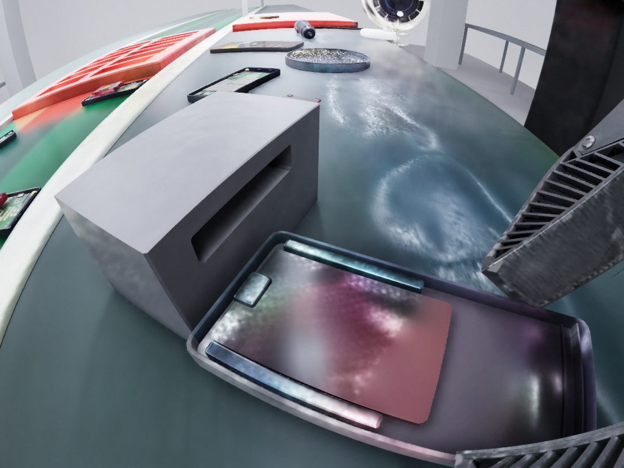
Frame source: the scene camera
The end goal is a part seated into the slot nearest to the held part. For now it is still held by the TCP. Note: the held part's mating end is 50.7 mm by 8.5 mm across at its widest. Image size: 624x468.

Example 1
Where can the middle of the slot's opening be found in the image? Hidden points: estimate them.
x=250, y=196
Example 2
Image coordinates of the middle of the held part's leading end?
x=235, y=288
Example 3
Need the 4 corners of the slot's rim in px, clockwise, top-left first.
x=190, y=239, x=290, y=143, x=291, y=168, x=201, y=266
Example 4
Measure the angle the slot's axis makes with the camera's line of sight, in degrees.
59.3
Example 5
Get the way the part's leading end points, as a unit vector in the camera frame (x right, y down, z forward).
[-0.91, -0.28, 0.32]
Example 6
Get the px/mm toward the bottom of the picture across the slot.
3.2
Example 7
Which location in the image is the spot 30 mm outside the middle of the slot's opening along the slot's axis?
x=341, y=224
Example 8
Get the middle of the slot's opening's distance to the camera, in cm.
9.4 cm
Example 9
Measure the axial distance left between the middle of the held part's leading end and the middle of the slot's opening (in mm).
6.4
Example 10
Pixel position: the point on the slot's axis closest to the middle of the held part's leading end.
x=268, y=201
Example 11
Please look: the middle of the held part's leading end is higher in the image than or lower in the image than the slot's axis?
lower
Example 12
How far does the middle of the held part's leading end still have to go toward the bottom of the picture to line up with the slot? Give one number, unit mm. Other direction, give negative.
-27.7
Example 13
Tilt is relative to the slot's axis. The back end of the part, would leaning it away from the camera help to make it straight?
Yes
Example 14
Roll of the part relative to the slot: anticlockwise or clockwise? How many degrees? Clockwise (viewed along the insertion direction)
2.2° clockwise
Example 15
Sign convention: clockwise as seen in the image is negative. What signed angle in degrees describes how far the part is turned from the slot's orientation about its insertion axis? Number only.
-2.2
